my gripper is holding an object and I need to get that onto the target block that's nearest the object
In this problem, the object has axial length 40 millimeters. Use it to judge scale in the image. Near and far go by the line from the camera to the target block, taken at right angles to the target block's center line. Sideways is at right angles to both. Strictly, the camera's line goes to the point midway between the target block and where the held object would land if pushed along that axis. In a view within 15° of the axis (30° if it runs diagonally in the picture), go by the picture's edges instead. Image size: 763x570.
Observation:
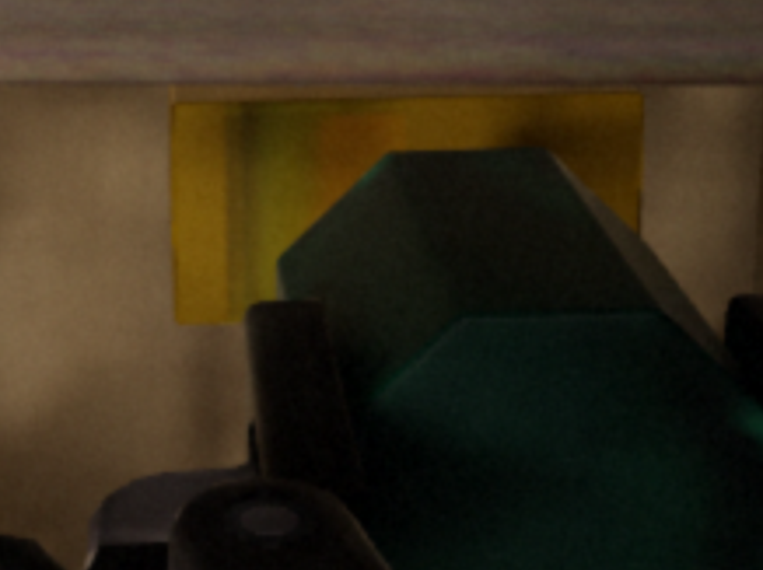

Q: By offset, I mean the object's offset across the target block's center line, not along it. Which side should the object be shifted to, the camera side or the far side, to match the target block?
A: The far side, 2.1 mm.
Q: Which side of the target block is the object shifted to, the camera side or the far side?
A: The camera side, 2.1 mm.
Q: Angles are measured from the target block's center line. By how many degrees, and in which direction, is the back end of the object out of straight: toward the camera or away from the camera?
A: 4°, away from the camera
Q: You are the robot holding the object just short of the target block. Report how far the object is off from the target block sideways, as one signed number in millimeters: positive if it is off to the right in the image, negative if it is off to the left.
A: -0.7 mm
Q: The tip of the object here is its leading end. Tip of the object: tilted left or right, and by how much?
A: Right by 2°
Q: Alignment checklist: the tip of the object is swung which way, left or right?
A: right
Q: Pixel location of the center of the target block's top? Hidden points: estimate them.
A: (408, 210)
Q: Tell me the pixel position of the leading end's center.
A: (461, 323)
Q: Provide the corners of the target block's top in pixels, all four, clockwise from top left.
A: (169, 100), (647, 90), (641, 317), (173, 328)
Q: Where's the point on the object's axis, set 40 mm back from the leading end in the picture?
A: (544, 528)
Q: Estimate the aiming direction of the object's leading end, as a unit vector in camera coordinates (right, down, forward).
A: [-0.03, -0.24, 0.97]
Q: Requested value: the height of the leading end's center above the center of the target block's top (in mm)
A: 47.5 mm
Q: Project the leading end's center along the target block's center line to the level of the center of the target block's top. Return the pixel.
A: (395, 198)
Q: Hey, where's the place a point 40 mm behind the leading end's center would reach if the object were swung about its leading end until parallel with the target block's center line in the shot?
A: (548, 489)
